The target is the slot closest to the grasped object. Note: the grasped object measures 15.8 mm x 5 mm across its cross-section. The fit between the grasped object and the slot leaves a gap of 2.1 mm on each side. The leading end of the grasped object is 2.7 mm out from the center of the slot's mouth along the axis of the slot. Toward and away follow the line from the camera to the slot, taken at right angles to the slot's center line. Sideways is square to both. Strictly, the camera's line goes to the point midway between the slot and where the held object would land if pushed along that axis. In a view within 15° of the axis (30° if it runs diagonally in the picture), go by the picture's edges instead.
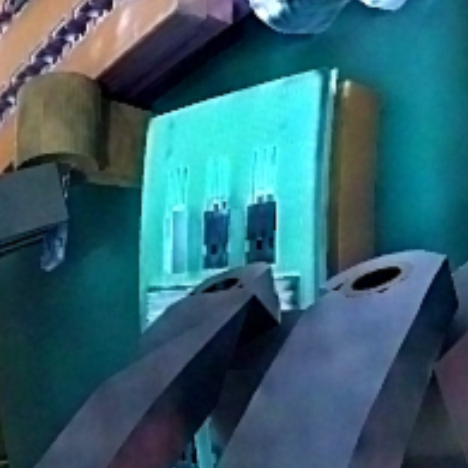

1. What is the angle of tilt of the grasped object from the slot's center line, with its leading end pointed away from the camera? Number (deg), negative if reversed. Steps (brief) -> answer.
If it were straight, the grasped object would be seen about 69° from end-on
It's seen about 66° from end-on
Its tail end leans 69 - 66 = 3° closer to the camera, so its leading end points farther from the camera
=> +3
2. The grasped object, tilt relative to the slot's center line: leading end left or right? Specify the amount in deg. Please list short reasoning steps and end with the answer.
Leading end at (64, 176)
30 mm back along its center line: (53, 248)
If it were straight, that would be at (66, 249)
The difference has a component of 13.1 px left
At about 2.14 px/mm, that's 13.1 / 2.14 = 6.1 mm
Its tail end leans asin(6.1 / 30) = 12° that way, so its leading end points right
=> 12° right
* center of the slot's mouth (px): (56, 171)
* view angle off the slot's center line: 69°
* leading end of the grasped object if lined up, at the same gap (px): (56, 178)
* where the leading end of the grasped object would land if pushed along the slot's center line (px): (64, 169)
